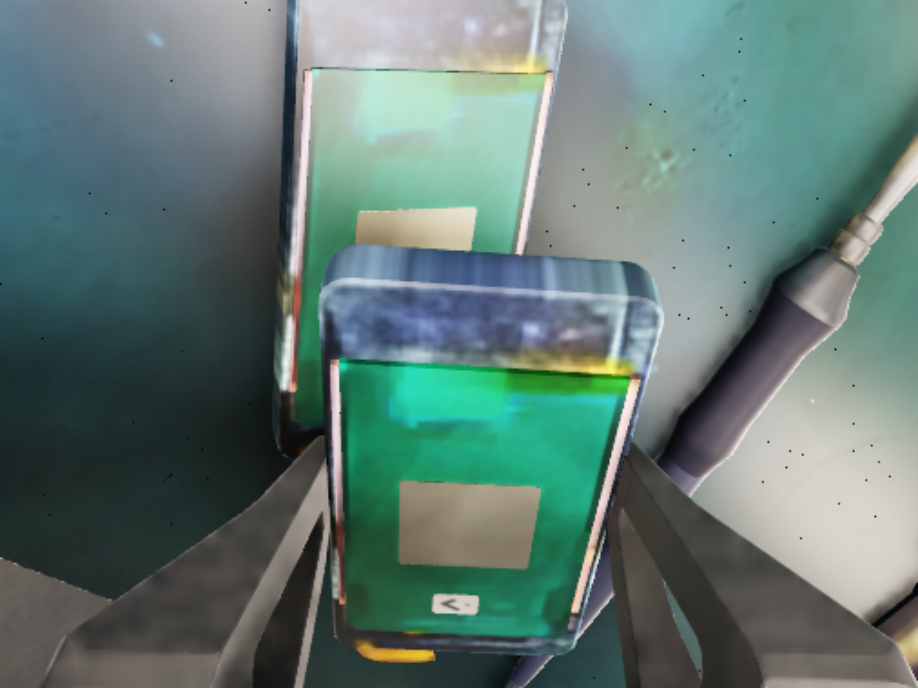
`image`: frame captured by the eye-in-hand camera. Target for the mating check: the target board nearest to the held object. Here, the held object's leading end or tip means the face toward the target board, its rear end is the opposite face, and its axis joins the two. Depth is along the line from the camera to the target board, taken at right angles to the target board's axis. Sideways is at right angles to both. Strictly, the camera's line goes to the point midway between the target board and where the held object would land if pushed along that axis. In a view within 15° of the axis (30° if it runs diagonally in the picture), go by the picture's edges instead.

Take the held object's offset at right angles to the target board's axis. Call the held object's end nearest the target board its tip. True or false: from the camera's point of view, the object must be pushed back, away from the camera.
False
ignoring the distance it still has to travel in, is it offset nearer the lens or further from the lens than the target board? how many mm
further from the lens, 27.5 mm
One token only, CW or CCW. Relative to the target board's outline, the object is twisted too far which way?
CCW
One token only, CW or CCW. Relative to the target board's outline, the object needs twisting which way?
CW
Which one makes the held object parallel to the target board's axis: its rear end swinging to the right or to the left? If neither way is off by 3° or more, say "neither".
Right
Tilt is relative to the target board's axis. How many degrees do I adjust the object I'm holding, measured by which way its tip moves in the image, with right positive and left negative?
-23.6°
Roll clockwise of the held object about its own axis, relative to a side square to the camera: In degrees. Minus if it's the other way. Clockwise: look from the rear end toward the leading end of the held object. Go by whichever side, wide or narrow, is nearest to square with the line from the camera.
3.2
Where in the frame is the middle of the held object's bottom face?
(471, 457)
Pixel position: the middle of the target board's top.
(416, 259)
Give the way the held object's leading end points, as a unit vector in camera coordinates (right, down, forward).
[0.00, -0.62, 0.79]
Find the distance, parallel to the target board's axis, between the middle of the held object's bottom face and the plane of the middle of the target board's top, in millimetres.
31.8 mm
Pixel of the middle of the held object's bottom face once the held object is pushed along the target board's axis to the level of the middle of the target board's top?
(422, 369)
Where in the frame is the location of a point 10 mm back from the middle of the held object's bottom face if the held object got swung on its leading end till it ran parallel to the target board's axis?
(489, 490)
